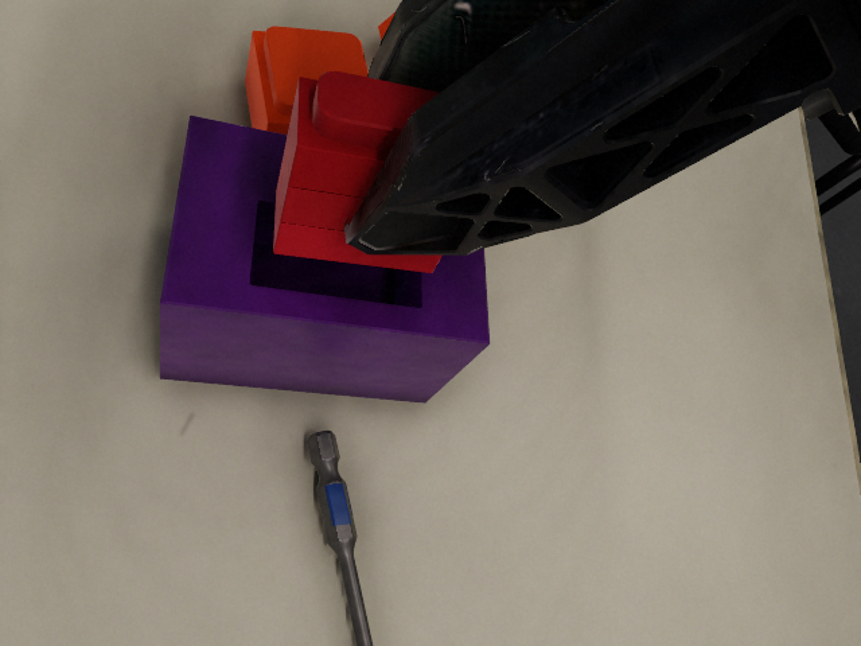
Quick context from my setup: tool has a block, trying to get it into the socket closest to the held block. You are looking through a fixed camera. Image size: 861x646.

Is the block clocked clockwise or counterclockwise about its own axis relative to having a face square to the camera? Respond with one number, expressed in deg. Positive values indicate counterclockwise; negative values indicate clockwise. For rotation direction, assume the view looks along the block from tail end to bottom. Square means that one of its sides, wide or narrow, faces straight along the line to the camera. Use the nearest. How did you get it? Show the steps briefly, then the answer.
Across its bottom, its midline runs from (274, 221) to (429, 242)
Square to the camera, that would run from (279, 202) to (428, 260)
So it's rolled about 17° counterclockwise
Answer: 17
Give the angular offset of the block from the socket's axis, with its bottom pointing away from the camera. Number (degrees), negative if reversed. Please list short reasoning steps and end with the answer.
Bottom at (354, 232)
30 mm back along its center line: (396, 121)
If it were straight, that would be at (400, 136)
The difference has a component of 12.8 px away from the camera
At about 4.65 px/mm, that's 12.8 / 4.65 = 2.8 mm
Its tail end leans asin(2.8 / 30) = 5° that way, so its bottom points toward the camera
Answer: -5
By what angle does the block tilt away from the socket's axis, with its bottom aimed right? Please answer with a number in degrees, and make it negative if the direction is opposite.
3
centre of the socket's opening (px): (340, 254)
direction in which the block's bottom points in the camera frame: [-0.31, 0.49, 0.81]
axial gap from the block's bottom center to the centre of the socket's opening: 9.3 mm
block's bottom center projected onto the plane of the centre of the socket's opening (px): (344, 254)
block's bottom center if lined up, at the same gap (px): (351, 231)
